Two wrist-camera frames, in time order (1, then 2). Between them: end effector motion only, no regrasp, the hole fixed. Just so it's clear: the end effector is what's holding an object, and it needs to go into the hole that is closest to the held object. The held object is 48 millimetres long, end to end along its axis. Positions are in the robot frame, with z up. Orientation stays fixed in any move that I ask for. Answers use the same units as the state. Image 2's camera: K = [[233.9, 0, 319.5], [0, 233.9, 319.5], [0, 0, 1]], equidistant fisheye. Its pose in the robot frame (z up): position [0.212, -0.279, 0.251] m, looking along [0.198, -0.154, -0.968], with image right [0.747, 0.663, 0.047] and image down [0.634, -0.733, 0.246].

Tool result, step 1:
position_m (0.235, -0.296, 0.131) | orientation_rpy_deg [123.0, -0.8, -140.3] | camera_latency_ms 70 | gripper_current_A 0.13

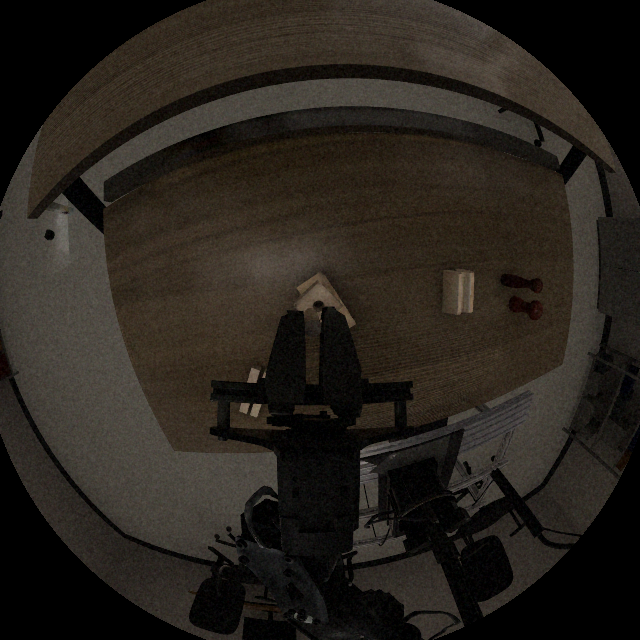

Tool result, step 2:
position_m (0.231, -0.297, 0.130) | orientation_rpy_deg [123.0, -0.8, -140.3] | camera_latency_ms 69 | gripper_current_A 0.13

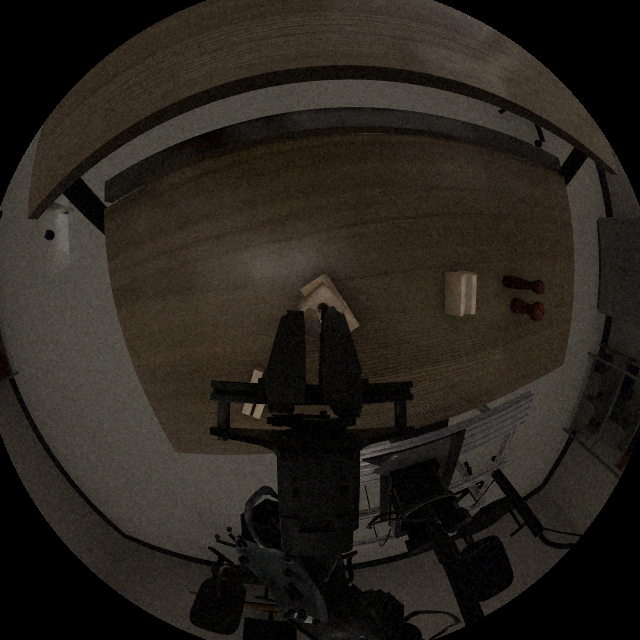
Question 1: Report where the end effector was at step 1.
(0.235, -0.296, 0.131)
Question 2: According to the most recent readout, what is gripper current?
0.13 A
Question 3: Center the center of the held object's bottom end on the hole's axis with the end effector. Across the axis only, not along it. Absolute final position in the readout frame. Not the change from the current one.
(0.240, -0.291, 0.130)
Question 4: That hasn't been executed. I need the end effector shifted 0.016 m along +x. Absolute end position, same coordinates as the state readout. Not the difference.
(0.247, -0.297, 0.130)
